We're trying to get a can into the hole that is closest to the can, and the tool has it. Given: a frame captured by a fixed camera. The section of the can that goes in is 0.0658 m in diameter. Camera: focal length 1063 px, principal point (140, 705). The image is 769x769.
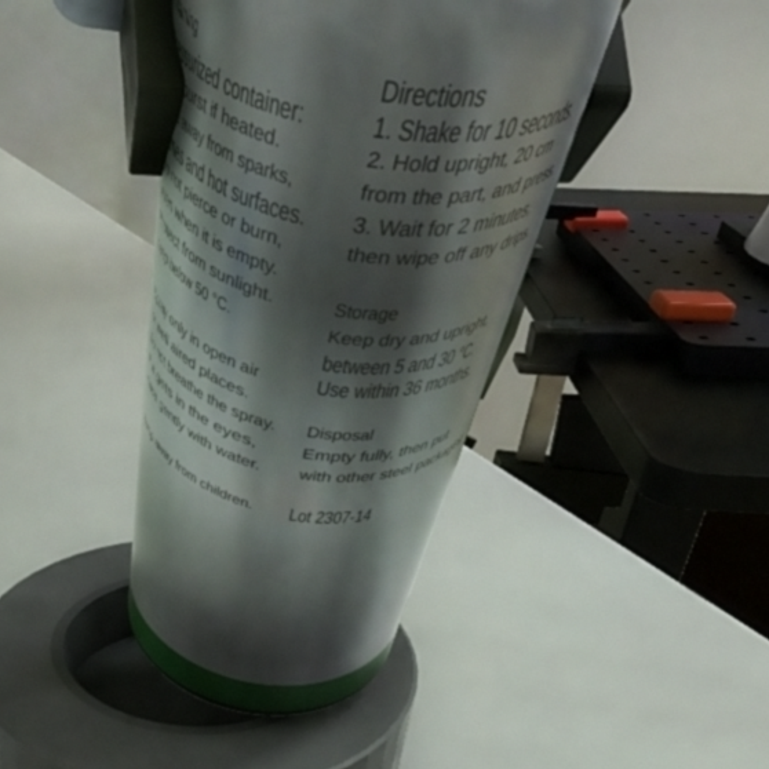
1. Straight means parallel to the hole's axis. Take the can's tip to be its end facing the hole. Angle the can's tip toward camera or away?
toward
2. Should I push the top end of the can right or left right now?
Left
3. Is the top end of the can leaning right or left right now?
Right
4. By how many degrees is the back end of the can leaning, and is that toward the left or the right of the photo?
4°, toward the right.
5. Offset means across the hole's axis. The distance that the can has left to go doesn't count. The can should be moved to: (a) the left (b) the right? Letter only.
a
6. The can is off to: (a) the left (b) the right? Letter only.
b
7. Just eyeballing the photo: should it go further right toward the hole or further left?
It should go further left.
